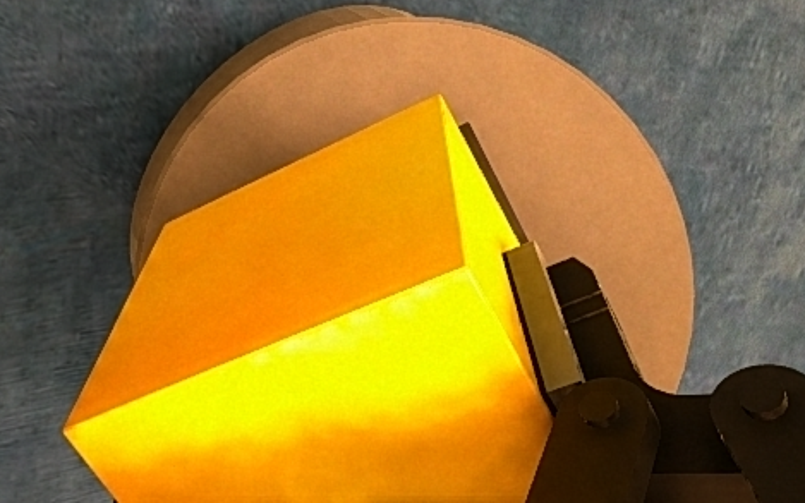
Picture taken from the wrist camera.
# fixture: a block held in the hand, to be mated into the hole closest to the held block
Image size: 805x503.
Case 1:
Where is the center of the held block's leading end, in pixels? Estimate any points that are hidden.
(367, 283)
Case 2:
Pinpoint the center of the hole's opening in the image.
(409, 296)
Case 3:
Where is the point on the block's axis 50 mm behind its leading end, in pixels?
(361, 435)
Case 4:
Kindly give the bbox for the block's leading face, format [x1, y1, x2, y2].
[164, 92, 572, 438]
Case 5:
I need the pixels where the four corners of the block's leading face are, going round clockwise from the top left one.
(164, 223), (439, 92), (572, 344), (309, 438)
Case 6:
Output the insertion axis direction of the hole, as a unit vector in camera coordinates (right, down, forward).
[0.05, -0.02, 1.00]
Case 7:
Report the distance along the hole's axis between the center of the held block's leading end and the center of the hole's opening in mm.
Unclear when looking along the axis: roughly 20 to 45 mm. A look from the side would help.
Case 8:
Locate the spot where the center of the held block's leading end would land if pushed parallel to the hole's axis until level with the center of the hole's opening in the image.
(358, 263)
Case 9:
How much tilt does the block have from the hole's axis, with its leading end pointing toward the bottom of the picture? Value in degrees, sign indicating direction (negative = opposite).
-22.9
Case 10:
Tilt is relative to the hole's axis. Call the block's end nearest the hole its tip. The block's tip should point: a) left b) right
a
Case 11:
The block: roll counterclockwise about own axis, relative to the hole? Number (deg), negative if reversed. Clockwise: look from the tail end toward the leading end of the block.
1.5
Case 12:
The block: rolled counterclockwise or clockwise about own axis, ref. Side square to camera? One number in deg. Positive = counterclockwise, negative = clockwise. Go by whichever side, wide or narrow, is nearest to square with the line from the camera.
29.5
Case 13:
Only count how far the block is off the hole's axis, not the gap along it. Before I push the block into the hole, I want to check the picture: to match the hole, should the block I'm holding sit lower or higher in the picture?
lower
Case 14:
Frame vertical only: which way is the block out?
Toward the top
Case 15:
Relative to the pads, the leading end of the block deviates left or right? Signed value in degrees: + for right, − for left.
0.2
